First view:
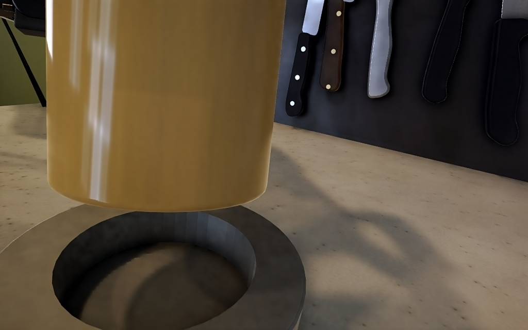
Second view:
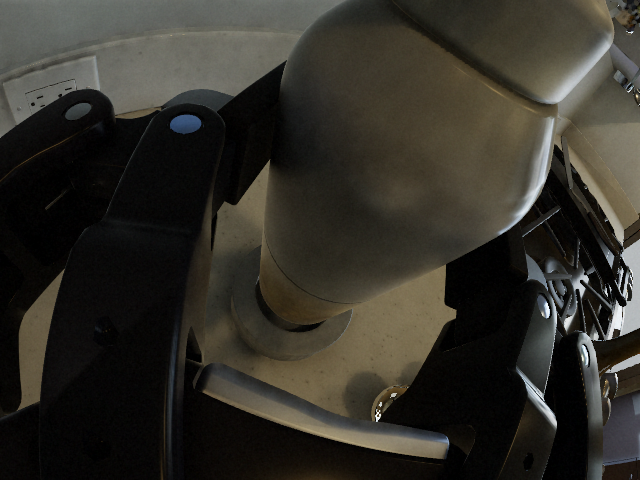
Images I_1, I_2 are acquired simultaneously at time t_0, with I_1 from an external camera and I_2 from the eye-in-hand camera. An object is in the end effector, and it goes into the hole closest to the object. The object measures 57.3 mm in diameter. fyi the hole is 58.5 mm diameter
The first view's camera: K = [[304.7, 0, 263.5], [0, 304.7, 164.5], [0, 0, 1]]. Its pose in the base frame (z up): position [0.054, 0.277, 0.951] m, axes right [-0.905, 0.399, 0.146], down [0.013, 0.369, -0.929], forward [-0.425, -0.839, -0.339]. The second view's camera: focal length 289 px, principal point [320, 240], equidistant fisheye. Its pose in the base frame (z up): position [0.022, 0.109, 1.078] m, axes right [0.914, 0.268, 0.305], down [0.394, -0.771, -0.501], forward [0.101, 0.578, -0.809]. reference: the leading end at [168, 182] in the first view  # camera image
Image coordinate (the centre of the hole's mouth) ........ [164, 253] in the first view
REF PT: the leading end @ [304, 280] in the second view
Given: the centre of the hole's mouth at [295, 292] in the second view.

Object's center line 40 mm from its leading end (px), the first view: [175, 38]
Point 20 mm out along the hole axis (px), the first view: [166, 197]
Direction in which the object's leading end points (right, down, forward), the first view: [-0.10, 0.98, 0.16]
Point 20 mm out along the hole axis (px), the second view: [303, 282]
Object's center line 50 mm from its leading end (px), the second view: [321, 256]
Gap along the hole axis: 25 mm
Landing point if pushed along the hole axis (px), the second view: [295, 293]
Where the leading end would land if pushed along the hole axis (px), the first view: [165, 252]
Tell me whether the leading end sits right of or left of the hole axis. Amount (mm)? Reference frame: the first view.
0 mm
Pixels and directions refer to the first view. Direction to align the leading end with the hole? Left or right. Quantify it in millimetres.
0 mm
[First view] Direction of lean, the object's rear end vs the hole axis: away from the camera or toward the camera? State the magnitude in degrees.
Away, 11 degrees
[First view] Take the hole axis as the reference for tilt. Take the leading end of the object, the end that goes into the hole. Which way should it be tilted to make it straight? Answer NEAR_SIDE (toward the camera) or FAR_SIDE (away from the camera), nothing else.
FAR_SIDE
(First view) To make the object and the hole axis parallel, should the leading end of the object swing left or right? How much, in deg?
0 degrees
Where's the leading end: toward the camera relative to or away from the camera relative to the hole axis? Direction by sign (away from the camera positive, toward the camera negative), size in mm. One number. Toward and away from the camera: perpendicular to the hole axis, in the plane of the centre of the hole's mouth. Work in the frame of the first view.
1
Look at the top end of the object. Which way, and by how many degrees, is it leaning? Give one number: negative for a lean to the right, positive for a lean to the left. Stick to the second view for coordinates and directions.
+5°
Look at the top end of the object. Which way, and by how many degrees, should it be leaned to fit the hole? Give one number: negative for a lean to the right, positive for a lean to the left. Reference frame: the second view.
-5°
